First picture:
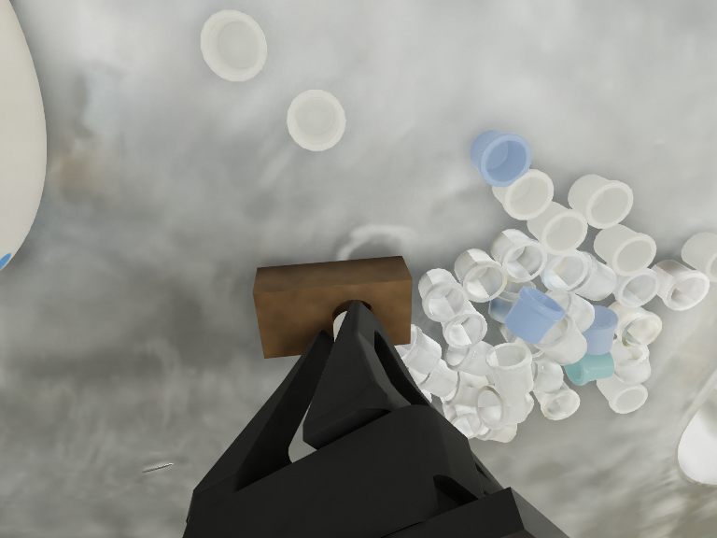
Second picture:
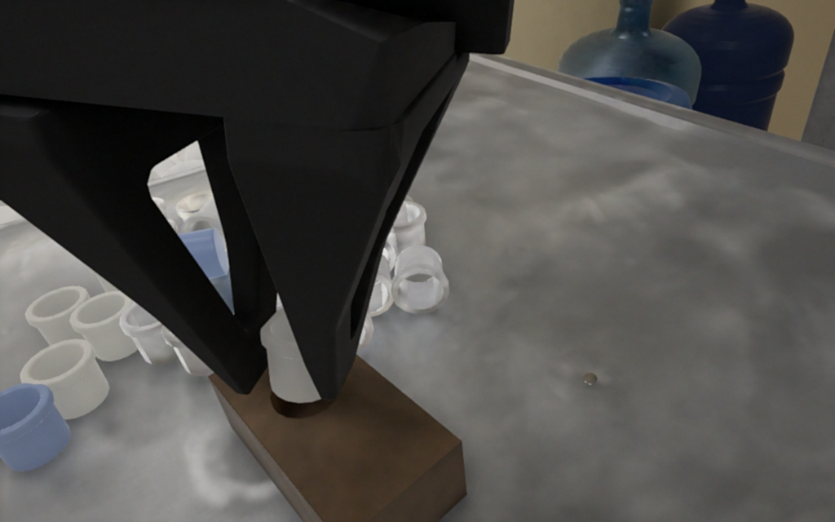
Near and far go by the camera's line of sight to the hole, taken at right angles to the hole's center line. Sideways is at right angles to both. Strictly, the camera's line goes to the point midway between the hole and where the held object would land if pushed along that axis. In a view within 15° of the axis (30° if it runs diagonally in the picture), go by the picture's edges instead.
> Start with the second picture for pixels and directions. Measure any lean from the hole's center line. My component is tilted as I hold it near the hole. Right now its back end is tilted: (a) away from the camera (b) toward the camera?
a
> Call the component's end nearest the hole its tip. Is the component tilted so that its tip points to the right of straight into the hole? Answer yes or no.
no
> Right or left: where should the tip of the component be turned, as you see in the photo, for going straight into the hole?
right
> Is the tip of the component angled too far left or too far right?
Too far left
